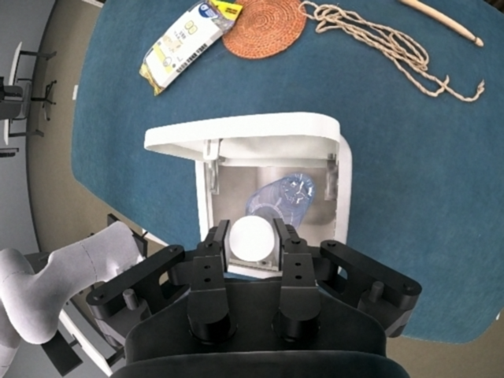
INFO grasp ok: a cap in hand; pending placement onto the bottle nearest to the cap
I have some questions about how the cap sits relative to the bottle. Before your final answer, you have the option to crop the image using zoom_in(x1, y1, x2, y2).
zoom_in(200, 190, 300, 290)
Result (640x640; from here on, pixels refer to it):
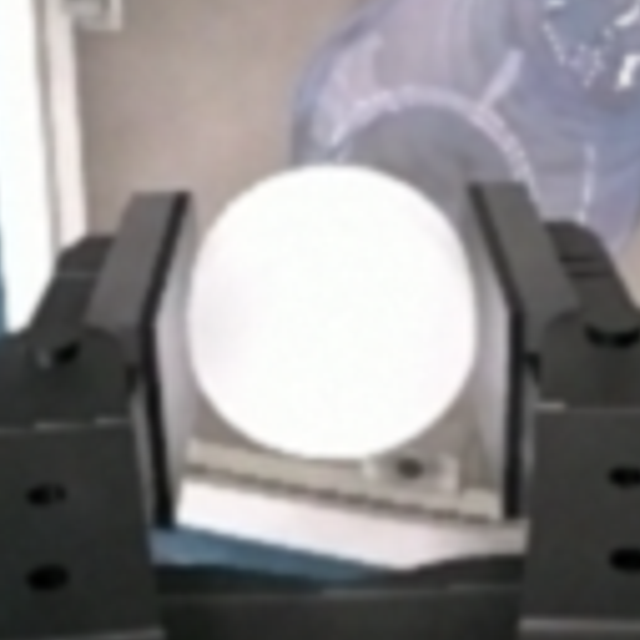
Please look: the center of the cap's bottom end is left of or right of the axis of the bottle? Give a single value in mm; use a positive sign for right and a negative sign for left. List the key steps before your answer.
Leading end at [331, 296], bottle at [424, 195]
Gap along the axis ≈ 35.3 mm
Pushed straight on, it lands at [428, 199]
Its miss has a component of 3.5 px right
Scale that way ≈ 7.11 px/mm
Offset = 3.5 / 7.11 = 0.5 mm
Final answer: 0.5
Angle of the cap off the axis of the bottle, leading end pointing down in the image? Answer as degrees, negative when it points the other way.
-1
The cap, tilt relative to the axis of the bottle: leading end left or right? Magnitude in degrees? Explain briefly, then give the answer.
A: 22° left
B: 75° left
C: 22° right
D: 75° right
Leading end at [331, 296]
10 mm back along its center line: [332, 335]
If it were straight, that would be at [296, 330]
The difference has a component of 33.8 px right
At about 8.88 px/mm, that's 33.8 / 8.88 = 3.8 mm
Its tail end leans asin(3.8 / 10) = 22° that way, so its leading end points left
Final answer: A
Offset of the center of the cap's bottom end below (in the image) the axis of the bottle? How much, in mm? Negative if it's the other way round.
0.5
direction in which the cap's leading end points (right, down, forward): [-0.01, -0.21, 0.98]
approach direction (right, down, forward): [0.37, -0.18, 0.91]
